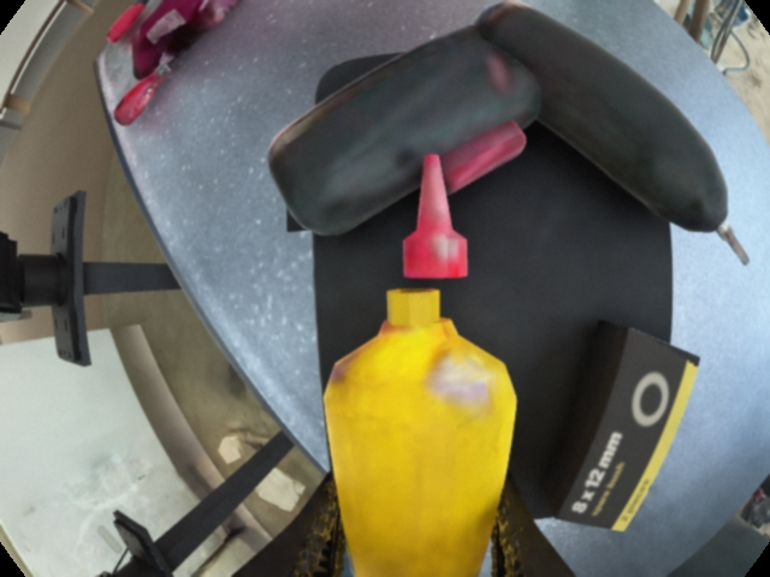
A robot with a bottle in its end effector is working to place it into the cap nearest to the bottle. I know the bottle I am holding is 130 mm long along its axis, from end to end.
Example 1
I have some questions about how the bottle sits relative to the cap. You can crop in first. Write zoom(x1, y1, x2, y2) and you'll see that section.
zoom(290, 210, 520, 440)
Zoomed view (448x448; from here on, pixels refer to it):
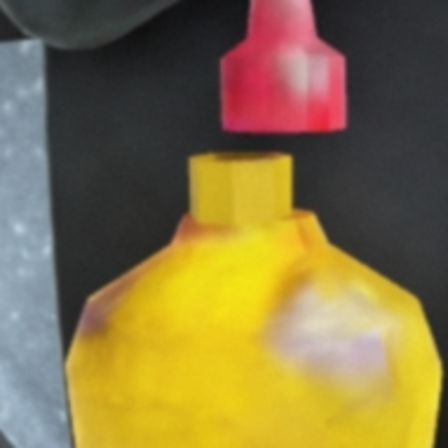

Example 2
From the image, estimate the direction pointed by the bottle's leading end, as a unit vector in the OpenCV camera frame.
[-0.03, -1.00, -0.08]

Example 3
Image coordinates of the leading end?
[239, 156]

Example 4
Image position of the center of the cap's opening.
[283, 126]

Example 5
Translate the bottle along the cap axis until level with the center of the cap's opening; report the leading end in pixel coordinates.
[239, 130]

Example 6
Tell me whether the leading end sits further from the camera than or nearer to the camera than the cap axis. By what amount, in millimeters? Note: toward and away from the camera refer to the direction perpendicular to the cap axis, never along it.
Can't tell exactly from this view: probably between 17.0 mm nearer and 1.0 mm further. I'd look again from closer, or from another side.

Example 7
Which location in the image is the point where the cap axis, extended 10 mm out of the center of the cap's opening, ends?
[282, 187]

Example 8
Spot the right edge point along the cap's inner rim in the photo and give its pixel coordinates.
[335, 126]

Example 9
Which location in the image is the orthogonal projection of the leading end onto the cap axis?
[283, 150]

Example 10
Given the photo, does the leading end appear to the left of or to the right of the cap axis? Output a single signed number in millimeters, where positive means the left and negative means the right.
6.8

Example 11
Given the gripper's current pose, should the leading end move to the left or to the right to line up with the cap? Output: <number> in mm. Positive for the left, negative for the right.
-6.8

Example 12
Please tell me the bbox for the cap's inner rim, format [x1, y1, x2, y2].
[231, 122, 336, 130]

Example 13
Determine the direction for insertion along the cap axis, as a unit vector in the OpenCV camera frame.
[-0.01, -0.99, -0.12]

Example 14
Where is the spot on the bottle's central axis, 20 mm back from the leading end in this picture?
[241, 285]

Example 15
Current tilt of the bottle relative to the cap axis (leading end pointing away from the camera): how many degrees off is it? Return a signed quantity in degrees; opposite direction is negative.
2.4

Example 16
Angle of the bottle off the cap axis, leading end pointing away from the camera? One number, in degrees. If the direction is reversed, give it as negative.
2.4

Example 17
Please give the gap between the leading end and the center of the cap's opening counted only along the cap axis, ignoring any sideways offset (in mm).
4.0

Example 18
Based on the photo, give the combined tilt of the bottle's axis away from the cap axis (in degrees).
2.8
